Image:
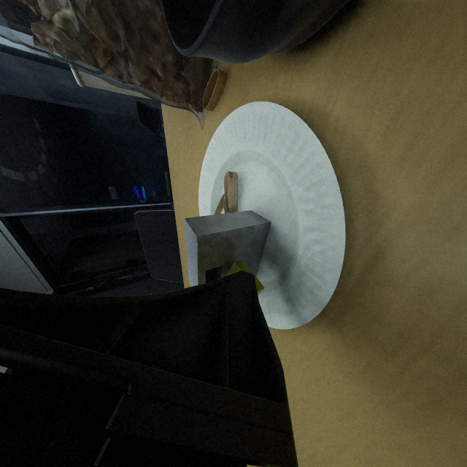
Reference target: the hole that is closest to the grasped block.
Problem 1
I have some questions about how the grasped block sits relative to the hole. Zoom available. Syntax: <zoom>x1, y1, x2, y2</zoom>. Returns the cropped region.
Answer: <zoom>180, 210, 290, 320</zoom>
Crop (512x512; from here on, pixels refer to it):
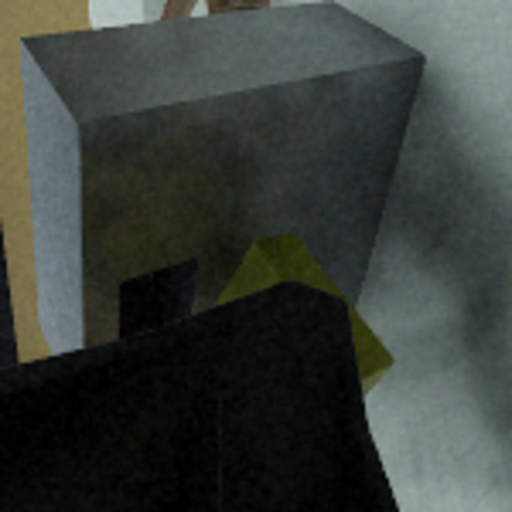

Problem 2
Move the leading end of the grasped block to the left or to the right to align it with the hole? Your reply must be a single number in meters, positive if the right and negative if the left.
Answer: -0.0207

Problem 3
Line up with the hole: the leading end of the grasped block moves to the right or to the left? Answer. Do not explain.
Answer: left

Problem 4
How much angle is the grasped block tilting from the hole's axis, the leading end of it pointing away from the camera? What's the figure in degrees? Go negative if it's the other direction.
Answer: -12.1

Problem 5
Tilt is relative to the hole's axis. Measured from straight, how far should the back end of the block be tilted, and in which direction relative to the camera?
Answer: 12.1°, toward the camera

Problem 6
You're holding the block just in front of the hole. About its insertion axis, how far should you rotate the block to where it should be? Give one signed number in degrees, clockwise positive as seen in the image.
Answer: -14.5°

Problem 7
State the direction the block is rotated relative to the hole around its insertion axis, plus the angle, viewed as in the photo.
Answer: clockwise, 14.5°
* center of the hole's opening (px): [156, 324]
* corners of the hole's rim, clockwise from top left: [119, 282], [197, 256], [187, 359], [117, 388]
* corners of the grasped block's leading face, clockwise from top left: [253, 238], [294, 229], [241, 309], [201, 322]
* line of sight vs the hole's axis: 54.4 degrees
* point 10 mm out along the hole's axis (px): [177, 360]
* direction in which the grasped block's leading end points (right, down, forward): [-0.54, -0.63, 0.56]
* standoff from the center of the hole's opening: 0.0049 m
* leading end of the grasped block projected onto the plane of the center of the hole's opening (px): [234, 261]
